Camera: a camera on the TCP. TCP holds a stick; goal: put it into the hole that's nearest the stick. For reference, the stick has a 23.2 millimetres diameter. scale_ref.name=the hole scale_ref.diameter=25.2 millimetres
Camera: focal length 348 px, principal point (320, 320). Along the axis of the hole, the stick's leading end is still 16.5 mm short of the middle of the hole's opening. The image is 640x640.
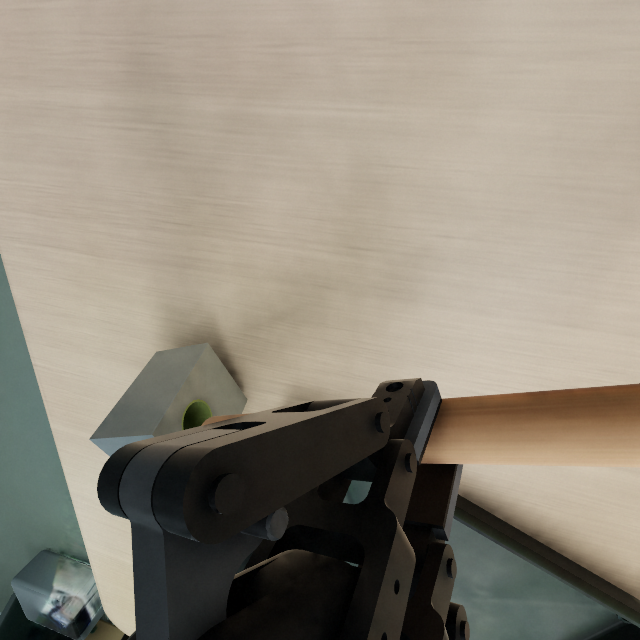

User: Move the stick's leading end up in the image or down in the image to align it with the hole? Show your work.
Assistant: Leading end at (213, 437), hole at (198, 422)
Gap along the axis ≈ 16.5 mm
Pushed straight in, it lands at (190, 438)
Its miss has a component of 15.5 px down in the image
Scale that way ≈ 1.75 px/mm
Offset = 15.5 / 1.75 = 8.9 mm
Answer: up
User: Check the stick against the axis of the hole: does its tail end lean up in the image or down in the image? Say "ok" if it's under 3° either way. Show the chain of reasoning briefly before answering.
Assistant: Leading end at (213, 437)
50 mm back along its center line: (280, 435)
If it were straight, that would be at (292, 432)
The difference has a component of 1.7 px down in the image
At about 2.06 px/mm, that's 1.7 / 2.06 = 0.8 mm
Its tail end leans asin(0.8 / 50) = 1° that way, so its leading end points up in the image
Answer: ok
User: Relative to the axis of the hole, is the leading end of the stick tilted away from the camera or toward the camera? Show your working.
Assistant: If it were straight, the stick would be seen about 52° from end-on
It's seen about 40° from end-on
Its tail end leans 52 - 40 = 12° toward the camera, so its leading end points away from the camera
Answer: away
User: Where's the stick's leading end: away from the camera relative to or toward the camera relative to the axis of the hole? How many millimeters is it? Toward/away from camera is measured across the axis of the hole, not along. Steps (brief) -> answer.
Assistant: Leading end at (213, 437), hole at (198, 422)
Gap along the axis ≈ 16.5 mm
Pushed straight in, it lands at (190, 438)
Its miss has a component of 7.5 px toward the camera
Scale that way ≈ 1.16 px/mm
Offset = 7.5 / 1.16 = 6.5 mm
Answer: toward, 6.5 mm
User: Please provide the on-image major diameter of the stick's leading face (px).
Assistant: 43 px
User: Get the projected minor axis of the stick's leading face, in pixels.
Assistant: 32 px
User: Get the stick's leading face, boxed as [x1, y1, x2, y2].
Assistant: [196, 416, 228, 459]
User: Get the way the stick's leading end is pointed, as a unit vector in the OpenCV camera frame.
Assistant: [-0.83, 0.20, 0.52]
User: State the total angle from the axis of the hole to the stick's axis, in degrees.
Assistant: 12°
